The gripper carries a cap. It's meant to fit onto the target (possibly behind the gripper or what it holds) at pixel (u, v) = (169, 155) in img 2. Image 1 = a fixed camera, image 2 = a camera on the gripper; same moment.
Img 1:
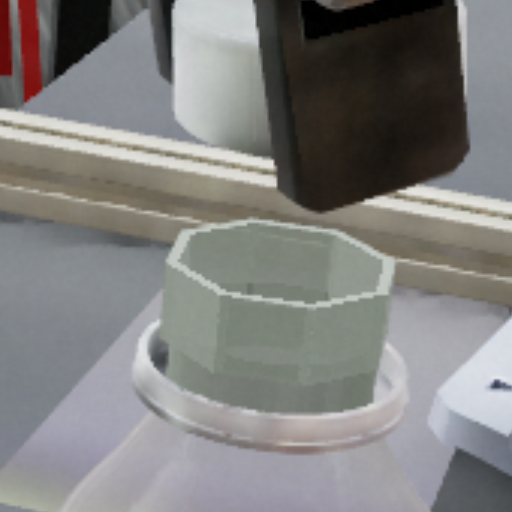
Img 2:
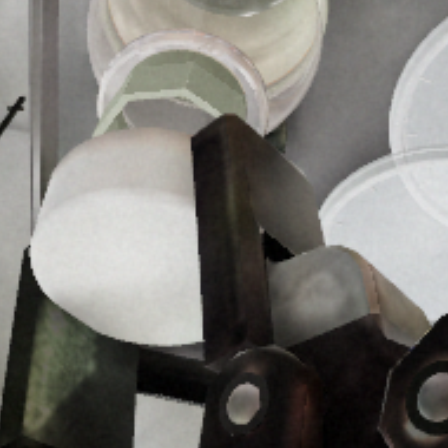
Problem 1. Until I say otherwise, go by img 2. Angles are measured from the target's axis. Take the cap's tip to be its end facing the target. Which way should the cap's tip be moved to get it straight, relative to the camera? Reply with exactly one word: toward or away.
away

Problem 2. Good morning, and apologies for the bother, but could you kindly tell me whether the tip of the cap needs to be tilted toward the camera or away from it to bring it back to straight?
Away

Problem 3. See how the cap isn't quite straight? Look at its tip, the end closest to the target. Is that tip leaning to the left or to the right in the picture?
Left

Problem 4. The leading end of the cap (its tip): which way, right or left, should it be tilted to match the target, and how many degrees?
Right, 4°

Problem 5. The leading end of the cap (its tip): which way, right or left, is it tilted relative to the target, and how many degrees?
Left, 4°

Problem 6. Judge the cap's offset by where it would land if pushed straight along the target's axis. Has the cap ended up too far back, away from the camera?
No

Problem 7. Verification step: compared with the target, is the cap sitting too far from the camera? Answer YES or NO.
NO

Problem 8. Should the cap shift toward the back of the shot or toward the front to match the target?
Toward the back
